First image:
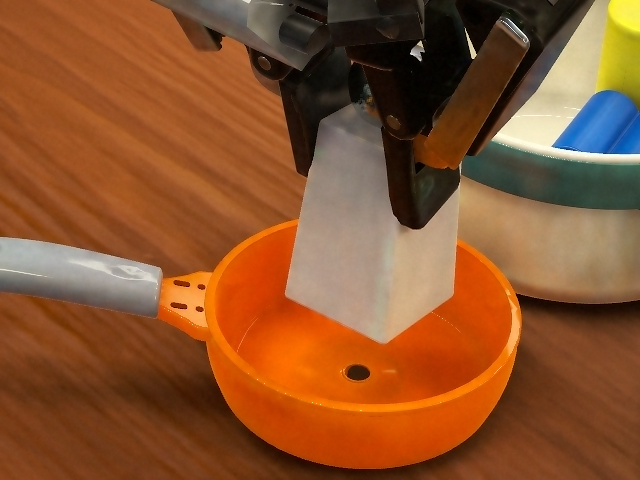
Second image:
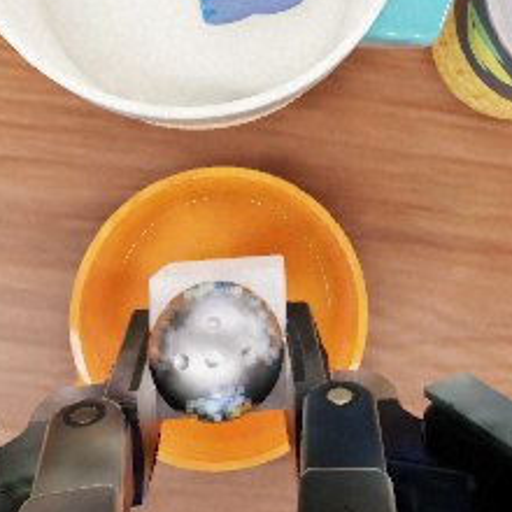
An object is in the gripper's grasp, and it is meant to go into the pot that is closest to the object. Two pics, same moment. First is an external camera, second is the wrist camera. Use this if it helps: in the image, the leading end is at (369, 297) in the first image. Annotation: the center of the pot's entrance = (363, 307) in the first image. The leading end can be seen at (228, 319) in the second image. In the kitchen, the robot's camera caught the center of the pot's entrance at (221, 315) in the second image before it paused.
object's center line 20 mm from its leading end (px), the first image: (377, 236)
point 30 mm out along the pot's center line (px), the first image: (370, 220)
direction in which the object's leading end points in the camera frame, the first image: [-0.10, 0.85, 0.52]
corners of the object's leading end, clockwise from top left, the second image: (166, 263), (283, 254), (291, 376), (171, 387)
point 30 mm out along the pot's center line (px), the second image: (218, 336)
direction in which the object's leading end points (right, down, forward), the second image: [-0.06, 0.20, 0.98]
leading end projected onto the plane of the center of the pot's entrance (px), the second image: (228, 316)
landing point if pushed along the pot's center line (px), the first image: (368, 310)
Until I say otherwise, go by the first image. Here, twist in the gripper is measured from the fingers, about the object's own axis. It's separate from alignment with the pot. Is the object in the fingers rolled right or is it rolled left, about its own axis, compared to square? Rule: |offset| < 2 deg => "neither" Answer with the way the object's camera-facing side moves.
neither
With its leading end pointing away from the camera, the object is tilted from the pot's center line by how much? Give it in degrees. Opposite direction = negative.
-5
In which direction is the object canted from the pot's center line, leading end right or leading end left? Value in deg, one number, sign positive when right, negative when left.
-2
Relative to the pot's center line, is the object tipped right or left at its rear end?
right
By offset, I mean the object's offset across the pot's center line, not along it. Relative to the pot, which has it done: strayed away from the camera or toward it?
toward
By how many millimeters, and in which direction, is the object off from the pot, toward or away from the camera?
1.6 mm toward the camera
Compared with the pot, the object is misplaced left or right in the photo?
Right
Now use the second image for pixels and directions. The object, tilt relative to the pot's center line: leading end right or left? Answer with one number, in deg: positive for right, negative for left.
1
